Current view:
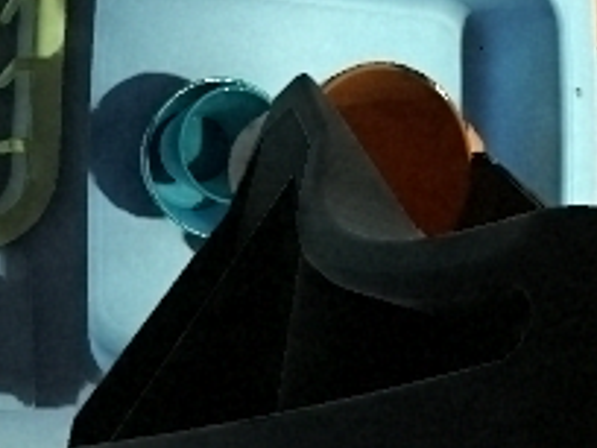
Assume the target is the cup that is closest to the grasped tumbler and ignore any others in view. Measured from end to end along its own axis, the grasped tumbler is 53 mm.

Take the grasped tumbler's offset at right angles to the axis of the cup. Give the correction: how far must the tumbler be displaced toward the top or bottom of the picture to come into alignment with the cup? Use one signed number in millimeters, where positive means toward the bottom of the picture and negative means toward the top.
-8.3 mm

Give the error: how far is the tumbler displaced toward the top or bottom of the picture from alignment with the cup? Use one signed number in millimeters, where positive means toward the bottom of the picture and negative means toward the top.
+8.3 mm

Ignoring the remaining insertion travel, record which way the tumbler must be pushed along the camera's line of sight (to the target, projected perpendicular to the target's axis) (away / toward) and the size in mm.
Away, 10.9 mm

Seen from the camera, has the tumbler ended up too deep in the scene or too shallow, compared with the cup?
Too shallow

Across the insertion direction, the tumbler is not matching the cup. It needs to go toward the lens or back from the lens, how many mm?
Back from the lens, 10.9 mm.
